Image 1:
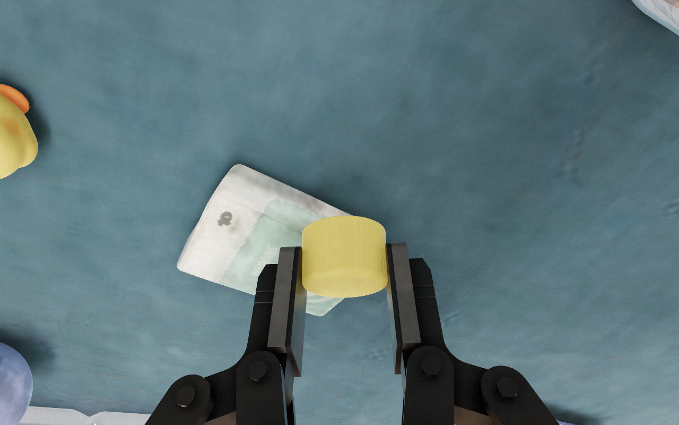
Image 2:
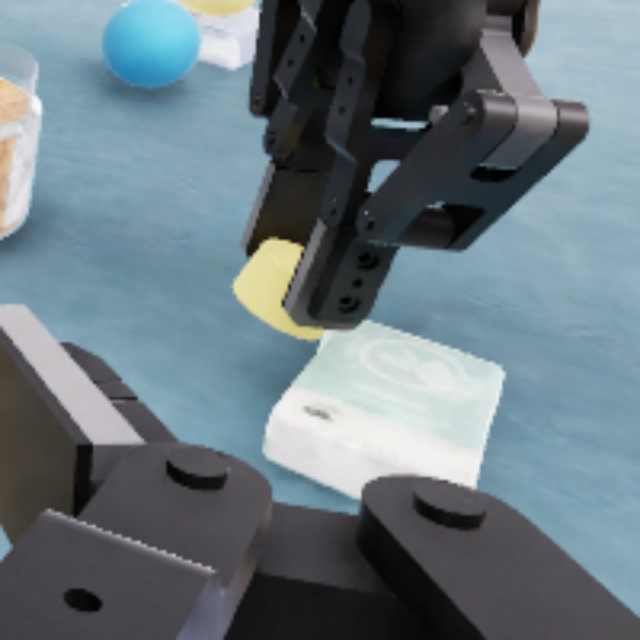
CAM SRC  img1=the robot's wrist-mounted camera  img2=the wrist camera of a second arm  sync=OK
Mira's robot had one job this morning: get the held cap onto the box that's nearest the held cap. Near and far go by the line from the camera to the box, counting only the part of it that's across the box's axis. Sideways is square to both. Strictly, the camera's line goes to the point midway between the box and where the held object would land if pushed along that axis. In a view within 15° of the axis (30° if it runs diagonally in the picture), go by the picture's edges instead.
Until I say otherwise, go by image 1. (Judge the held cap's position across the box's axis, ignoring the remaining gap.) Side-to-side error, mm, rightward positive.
24.6 mm
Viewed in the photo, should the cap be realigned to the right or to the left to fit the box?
Left
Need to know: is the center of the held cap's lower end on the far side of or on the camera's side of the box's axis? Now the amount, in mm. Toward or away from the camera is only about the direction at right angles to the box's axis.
29.7 mm to the camera's side
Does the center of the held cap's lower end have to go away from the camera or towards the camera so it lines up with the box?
Away
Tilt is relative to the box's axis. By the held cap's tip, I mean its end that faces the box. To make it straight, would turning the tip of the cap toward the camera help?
No
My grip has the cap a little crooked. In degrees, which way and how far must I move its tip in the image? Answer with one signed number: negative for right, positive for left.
-2°
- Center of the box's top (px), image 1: (278, 267)
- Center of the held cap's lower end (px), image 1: (343, 233)
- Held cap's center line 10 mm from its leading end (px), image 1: (344, 259)
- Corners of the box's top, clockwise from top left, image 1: (217, 194), (382, 263), (322, 320), (174, 270)
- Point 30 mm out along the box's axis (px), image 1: (270, 330)
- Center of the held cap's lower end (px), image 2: (276, 309)
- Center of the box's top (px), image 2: (394, 387)
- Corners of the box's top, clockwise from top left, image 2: (335, 307), (509, 365), (469, 487), (274, 410)
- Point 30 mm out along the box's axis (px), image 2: (420, 308)
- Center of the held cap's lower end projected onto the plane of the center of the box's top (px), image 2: (271, 328)
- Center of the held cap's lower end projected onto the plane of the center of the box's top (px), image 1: (343, 218)
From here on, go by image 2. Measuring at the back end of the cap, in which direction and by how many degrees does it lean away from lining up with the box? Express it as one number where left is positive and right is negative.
-18°
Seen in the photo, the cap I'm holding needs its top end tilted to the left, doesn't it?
Yes
